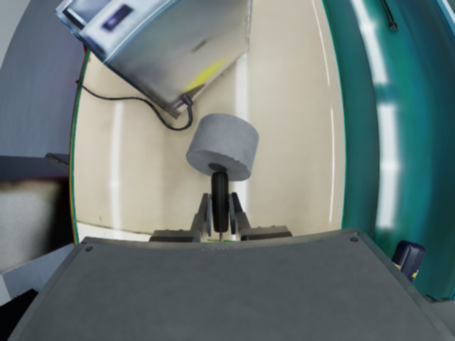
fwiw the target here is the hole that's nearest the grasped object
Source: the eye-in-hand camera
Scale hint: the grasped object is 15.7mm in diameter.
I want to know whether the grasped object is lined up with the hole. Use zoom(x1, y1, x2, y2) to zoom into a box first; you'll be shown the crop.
zoom(170, 150, 270, 250)
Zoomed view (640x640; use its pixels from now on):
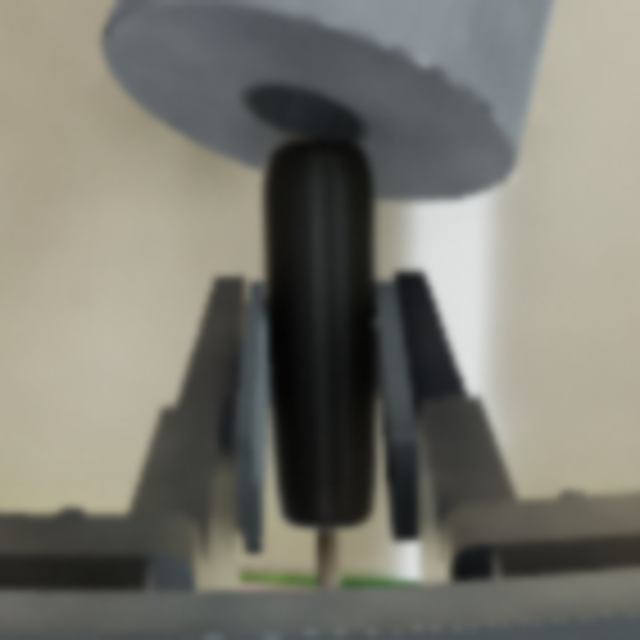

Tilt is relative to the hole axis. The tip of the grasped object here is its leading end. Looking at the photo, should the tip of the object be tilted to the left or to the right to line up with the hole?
To the right.

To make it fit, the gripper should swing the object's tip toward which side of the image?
Right

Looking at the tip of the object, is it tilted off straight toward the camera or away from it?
Toward

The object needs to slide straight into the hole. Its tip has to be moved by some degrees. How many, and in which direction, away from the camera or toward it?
11 degrees, away from the camera.

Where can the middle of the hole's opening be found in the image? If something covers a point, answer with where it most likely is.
(304, 114)

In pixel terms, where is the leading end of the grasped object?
(317, 142)

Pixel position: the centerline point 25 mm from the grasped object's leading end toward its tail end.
(321, 322)

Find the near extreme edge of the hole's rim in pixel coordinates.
(310, 92)

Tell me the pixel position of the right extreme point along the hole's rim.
(361, 132)

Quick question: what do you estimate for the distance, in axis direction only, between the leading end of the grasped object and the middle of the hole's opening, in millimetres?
2.7

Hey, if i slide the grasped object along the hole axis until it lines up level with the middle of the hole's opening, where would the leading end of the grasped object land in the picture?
(322, 125)

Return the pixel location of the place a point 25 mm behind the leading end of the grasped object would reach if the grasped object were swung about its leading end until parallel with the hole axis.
(265, 309)

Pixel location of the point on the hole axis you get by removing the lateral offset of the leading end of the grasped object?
(298, 131)
